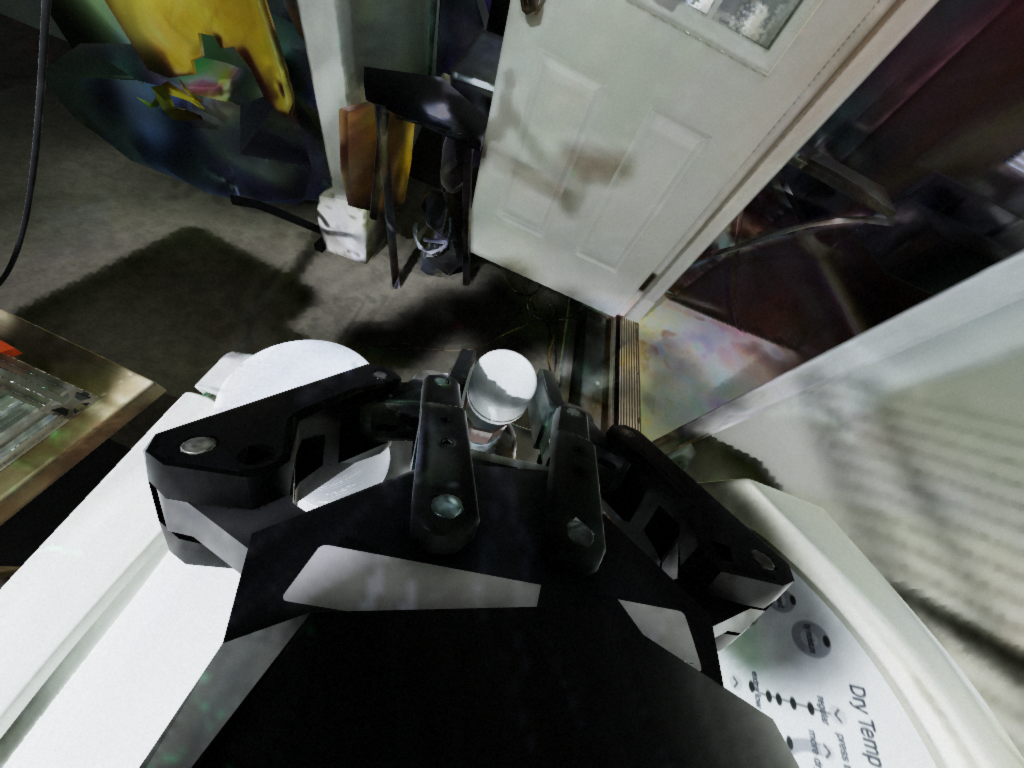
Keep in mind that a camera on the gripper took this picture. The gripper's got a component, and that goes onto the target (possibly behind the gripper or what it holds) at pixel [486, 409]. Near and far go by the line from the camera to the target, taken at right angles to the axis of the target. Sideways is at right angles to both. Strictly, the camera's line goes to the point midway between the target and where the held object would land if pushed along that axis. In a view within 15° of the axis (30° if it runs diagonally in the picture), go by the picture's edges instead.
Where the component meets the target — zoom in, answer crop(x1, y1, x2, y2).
crop(440, 350, 550, 460)
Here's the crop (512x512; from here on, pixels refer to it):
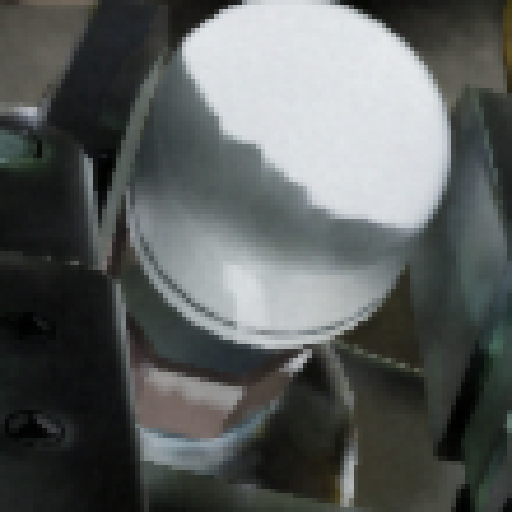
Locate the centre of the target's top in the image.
[218, 276]
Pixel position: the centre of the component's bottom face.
[270, 209]
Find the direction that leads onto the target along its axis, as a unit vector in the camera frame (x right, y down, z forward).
[-0.27, 0.48, 0.83]
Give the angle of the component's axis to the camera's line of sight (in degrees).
25.7
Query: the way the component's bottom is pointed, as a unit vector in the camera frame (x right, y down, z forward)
[-0.23, 0.42, 0.88]
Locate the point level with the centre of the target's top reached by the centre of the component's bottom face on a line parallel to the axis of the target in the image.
[256, 236]
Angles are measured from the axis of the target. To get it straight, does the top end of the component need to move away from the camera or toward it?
Away
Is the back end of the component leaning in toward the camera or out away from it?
toward
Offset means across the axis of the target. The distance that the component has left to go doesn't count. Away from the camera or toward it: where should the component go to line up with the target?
Toward it
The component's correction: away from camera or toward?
Toward the camera.
